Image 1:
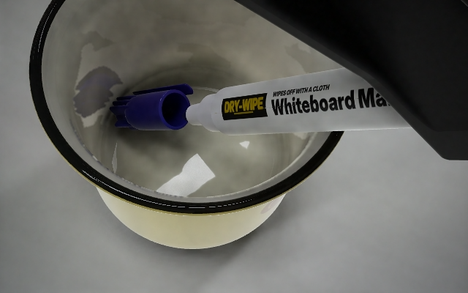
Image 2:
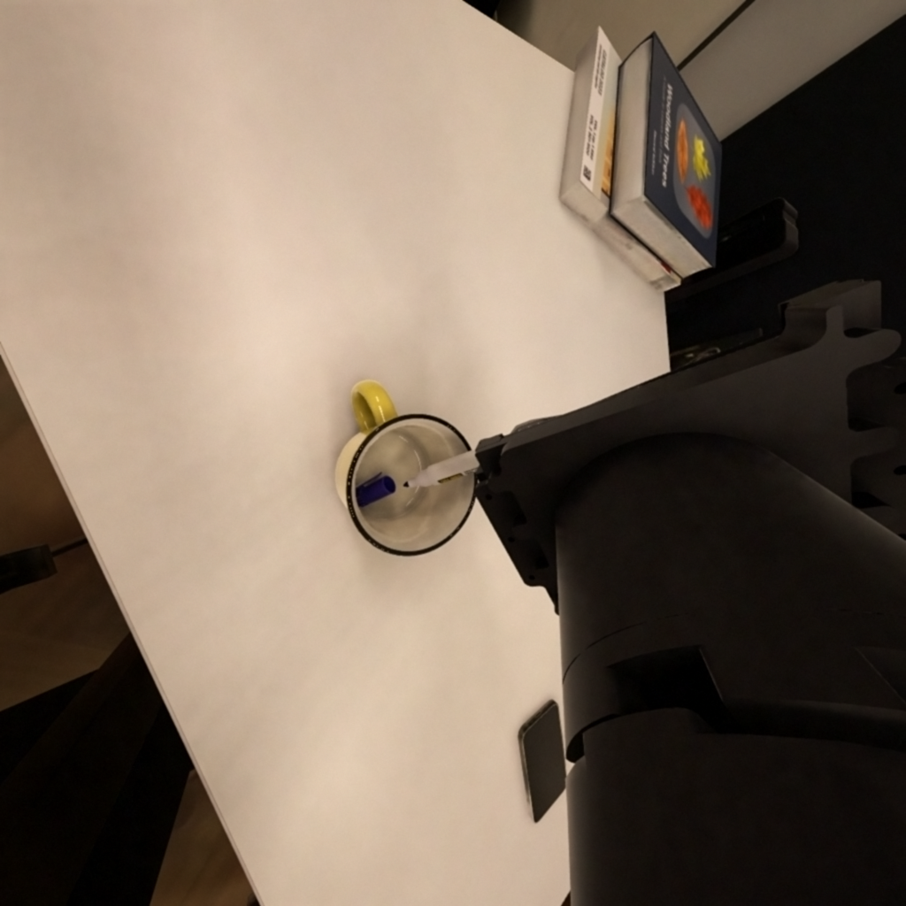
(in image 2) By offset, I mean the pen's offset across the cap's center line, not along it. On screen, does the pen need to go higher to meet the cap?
Yes
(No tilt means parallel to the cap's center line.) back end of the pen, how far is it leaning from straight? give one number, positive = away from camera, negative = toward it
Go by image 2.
-4°
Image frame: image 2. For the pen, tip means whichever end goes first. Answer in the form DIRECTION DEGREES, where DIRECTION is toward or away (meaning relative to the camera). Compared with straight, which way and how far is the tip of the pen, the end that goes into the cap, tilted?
away 4
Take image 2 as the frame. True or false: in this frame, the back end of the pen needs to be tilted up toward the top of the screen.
True
